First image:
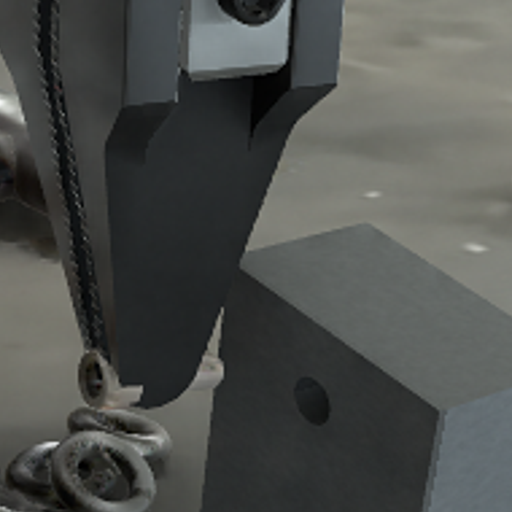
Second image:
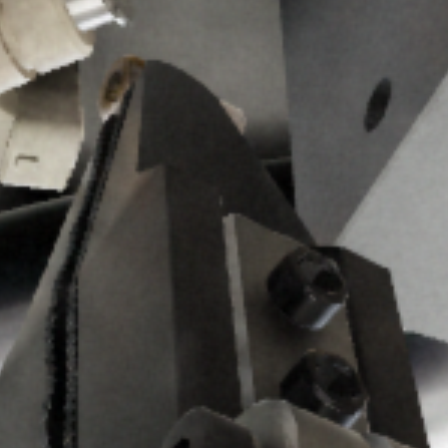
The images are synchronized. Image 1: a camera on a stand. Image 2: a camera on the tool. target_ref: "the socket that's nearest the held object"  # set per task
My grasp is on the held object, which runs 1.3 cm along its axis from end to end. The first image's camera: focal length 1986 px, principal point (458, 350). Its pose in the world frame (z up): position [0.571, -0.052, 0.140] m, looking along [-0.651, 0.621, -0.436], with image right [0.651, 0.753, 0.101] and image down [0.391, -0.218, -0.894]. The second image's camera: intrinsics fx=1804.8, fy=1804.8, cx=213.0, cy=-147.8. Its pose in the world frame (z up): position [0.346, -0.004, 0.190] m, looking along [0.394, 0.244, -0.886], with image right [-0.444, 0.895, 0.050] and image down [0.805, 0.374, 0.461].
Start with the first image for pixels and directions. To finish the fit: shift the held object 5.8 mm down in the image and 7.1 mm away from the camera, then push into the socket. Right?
No. Tilt the held object's back end 10.4° down in the image, pivoting on its leading end. Then make that move, and slide it straight in.
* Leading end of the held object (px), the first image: (216, 369)
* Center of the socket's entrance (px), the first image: (312, 401)
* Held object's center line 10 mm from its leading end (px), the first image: (125, 376)
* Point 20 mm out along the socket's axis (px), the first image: (152, 451)
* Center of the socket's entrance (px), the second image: (377, 104)
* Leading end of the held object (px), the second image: (237, 130)
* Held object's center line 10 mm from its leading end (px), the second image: (145, 98)
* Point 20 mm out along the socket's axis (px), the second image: (194, 39)
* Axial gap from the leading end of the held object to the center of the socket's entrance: 14.8 mm
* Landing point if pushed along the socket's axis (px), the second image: (377, 179)
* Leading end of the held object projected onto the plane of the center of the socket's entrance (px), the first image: (334, 335)
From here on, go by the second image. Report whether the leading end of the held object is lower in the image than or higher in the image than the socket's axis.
Lower
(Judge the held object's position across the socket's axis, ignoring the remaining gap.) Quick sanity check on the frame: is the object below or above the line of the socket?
Below
